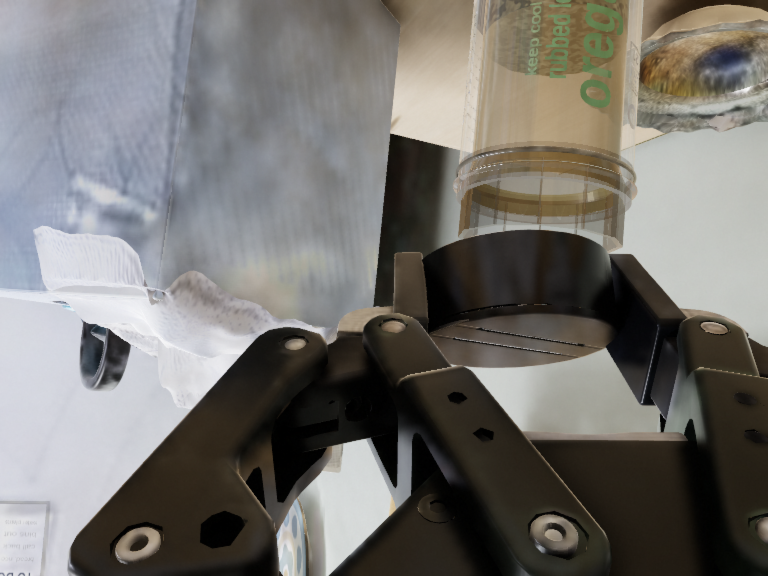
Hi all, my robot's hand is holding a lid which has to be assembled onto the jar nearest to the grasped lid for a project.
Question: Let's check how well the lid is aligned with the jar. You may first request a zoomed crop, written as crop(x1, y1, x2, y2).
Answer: crop(310, 90, 680, 460)
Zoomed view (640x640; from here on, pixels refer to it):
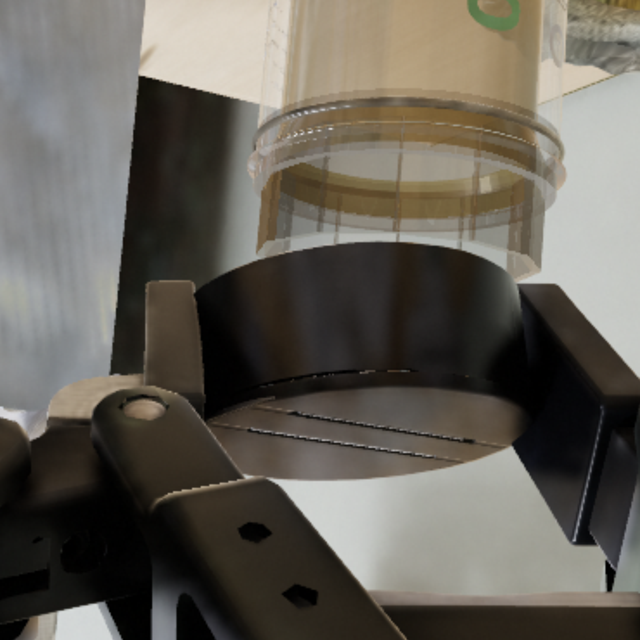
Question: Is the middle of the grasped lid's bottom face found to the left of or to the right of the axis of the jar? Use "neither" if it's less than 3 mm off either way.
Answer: left
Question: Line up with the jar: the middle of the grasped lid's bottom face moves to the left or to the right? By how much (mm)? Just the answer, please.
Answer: 6.9 mm right
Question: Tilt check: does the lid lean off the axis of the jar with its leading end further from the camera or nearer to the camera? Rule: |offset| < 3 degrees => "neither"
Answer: further
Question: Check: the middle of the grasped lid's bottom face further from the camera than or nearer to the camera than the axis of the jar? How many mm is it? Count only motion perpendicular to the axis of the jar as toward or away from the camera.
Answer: 9.0 mm nearer
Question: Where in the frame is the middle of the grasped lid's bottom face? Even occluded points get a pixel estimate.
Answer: [344, 314]
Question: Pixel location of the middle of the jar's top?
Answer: [394, 264]
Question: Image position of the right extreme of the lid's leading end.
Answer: [516, 301]
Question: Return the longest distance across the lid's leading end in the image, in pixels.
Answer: 341
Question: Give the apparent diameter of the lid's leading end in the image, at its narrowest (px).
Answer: 126
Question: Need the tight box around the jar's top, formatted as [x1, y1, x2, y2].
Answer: [257, 231, 540, 290]
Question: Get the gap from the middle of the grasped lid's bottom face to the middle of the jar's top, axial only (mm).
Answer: 10.1
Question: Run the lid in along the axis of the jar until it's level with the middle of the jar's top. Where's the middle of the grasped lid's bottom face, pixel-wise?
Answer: [349, 248]
